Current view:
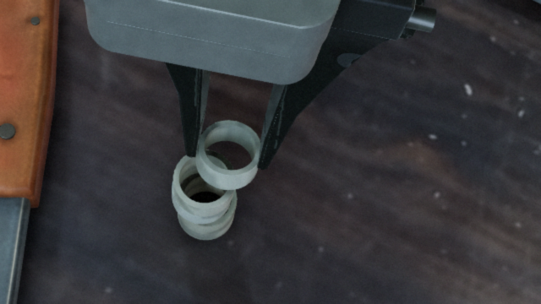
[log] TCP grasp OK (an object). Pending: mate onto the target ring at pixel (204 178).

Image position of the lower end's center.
x=227, y=162

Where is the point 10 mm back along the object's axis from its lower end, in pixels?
x=230, y=147

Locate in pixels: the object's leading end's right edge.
x=258, y=167

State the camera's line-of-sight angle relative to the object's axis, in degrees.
30

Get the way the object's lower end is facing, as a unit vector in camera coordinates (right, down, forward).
[-0.14, 0.50, 0.86]

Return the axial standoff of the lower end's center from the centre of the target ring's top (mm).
3

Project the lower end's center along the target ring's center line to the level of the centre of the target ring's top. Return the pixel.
x=226, y=165

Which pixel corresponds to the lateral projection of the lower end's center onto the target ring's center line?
x=204, y=176

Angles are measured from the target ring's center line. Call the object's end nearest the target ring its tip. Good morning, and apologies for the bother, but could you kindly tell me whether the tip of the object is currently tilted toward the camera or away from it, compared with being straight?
Toward

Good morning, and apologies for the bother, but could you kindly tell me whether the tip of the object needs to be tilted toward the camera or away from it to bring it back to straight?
Away

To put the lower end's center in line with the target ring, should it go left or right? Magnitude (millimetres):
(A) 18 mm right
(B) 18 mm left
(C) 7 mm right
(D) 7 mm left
D

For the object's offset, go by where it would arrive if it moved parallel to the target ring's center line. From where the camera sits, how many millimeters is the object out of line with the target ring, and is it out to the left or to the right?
7 mm, to the right

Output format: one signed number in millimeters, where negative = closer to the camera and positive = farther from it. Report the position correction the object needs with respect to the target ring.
-6
